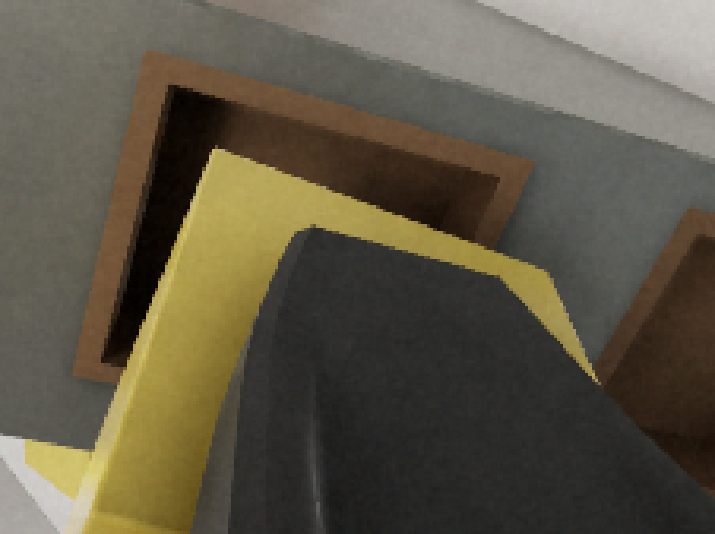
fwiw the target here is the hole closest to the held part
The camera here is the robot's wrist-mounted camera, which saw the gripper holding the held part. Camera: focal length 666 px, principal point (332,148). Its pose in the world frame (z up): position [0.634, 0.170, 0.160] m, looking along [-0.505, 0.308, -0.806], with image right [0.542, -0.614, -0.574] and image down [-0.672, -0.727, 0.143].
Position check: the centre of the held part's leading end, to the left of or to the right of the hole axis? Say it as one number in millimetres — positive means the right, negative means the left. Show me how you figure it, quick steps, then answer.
Leading end at (318,337), hole at (291,274)
Gap along the axis ≈ 13.1 mm
Pushed straight in, it lands at (314,276)
Its miss has a component of 22.4 px to the right
Scale that way ≈ 7.21 px/mm
Offset = 22.4 / 7.21 = 3.1 mm
Final answer: 3.1

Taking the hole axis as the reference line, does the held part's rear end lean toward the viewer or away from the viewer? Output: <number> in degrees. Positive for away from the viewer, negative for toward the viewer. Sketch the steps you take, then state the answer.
If it were straight, the held part would be seen about 39° from end-on
It's seen about 44° from end-on
Its rear end leans 44 - 39 = 5° away from the viewer, so its leading end points toward the viewer
Final answer: 5

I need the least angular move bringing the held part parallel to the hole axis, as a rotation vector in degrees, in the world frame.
[0, 4, 3]

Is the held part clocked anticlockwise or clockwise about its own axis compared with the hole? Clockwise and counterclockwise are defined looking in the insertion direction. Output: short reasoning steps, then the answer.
Across its leading end, its midline runs from (158,285) to (463,385)
Matched to the hole, that would run from (154,297) to (470,375)
So it's rolled about 5° clockwise
Final answer: Clockwise

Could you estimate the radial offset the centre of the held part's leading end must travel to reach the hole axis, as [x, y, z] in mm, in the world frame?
[-1.3, 2.1, 2.0]

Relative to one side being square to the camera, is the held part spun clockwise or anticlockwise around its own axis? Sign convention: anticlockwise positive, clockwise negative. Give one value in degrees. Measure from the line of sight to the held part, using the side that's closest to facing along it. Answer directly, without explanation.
-22

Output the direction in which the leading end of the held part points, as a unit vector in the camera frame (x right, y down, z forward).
[0.00, -0.46, 0.89]

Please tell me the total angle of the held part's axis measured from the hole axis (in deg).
6
